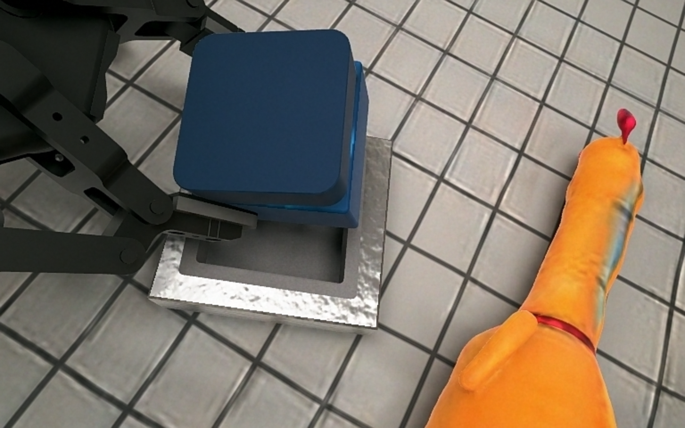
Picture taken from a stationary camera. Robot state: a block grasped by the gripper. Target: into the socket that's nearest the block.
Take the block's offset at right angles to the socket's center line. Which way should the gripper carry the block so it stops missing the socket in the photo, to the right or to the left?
It should carry it to the left.

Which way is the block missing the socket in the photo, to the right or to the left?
It's missing it to the right.

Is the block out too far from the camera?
Yes

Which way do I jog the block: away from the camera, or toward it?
toward

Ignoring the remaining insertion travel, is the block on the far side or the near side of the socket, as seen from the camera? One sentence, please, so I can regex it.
It is on the far side.

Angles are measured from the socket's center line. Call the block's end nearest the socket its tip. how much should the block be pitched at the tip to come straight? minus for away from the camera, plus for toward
+9°

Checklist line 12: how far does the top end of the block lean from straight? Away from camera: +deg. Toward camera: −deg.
-9°

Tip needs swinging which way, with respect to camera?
Toward the camera.

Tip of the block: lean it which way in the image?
Left
